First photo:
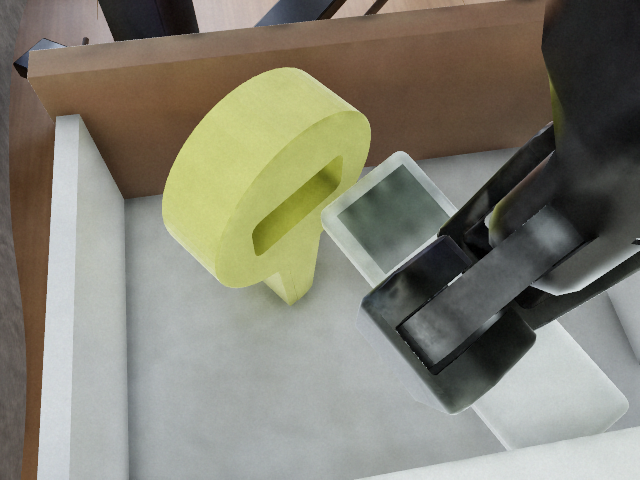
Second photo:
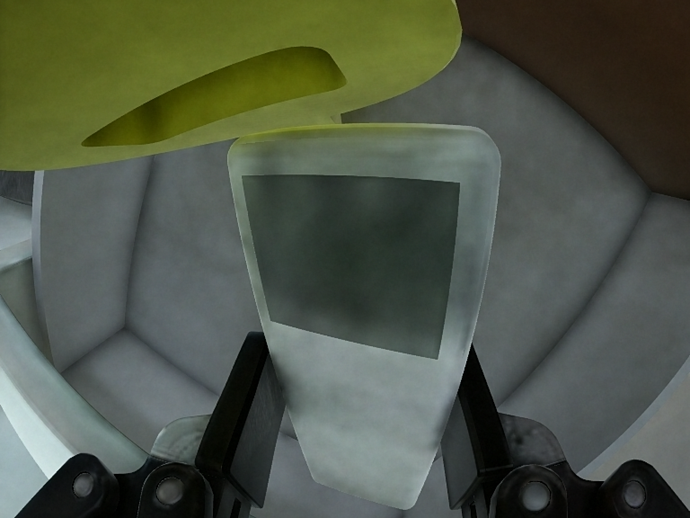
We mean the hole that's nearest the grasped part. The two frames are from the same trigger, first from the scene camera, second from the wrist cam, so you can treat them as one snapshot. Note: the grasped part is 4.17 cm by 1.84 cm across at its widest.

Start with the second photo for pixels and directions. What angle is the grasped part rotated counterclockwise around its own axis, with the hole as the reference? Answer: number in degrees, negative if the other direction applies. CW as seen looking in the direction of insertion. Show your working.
Across its leading end, its midline runs from x=253, y=132 to x=492, y=129
Matched to the hole, that would run from x=238, y=135 to x=487, y=127
So it's rolled about 14° counterclockwise
Answer: +14

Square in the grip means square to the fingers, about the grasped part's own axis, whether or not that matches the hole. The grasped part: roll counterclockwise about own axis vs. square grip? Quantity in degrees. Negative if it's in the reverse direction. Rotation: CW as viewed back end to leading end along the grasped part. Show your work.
Across its leading end, its midline runs from x=253, y=132 to x=492, y=129
Square in the fingers, that would run from x=233, y=137 to x=482, y=126
So it's rolled about 20° counterclockwise
Answer: +20

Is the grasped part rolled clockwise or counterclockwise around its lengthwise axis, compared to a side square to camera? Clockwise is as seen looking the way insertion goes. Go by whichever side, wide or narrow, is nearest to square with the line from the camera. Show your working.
Across its leading end, its midline runs from x=253, y=132 to x=492, y=129
Square to the camera, that would run from x=232, y=137 to x=482, y=126
So it's rolled about 21° counterclockwise
Answer: Counterclockwise

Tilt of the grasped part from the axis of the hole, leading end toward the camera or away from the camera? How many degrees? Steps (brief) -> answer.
Leading end at x=356, y=124
50 mm back along its center line: x=365, y=365
If it were straight, that would be at x=389, y=394
The difference has a component of 30.6 px away from the camera
At about 2.99 px/mm, that's 30.6 / 2.99 = 10.2 mm
Its back end leans asin(10.2 / 50) = 12° that way, so its leading end points toward the camera
Answer: Toward, 12°

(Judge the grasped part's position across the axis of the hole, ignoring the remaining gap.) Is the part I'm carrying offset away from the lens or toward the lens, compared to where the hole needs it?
It's offset toward the lens.

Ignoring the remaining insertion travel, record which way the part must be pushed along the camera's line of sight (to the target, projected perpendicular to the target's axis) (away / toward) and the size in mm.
Away, 5.5 mm

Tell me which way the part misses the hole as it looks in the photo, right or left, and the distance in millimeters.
Right, 23.8 millimeters

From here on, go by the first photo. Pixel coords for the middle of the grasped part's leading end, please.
x=358, y=185

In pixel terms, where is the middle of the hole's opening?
x=299, y=205

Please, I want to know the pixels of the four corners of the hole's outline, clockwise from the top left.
x=250, y=229, x=343, y=150, x=340, y=185, x=256, y=259

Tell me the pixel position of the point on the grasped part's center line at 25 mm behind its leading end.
x=400, y=233

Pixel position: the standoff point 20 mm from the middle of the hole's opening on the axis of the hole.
x=338, y=238

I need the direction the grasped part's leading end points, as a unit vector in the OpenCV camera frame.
[-0.62, -0.76, 0.19]

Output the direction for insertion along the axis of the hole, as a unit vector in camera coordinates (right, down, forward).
[-0.72, -0.62, 0.31]

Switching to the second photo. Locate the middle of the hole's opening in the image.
x=202, y=107

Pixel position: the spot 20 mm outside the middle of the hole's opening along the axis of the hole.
x=220, y=223

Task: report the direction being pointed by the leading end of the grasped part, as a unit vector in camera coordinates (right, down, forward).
[-0.06, -0.89, -0.46]

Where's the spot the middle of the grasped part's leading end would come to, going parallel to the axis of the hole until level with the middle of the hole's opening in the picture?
x=349, y=74

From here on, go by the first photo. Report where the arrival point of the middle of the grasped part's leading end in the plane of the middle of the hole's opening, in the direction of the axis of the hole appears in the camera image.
x=343, y=172
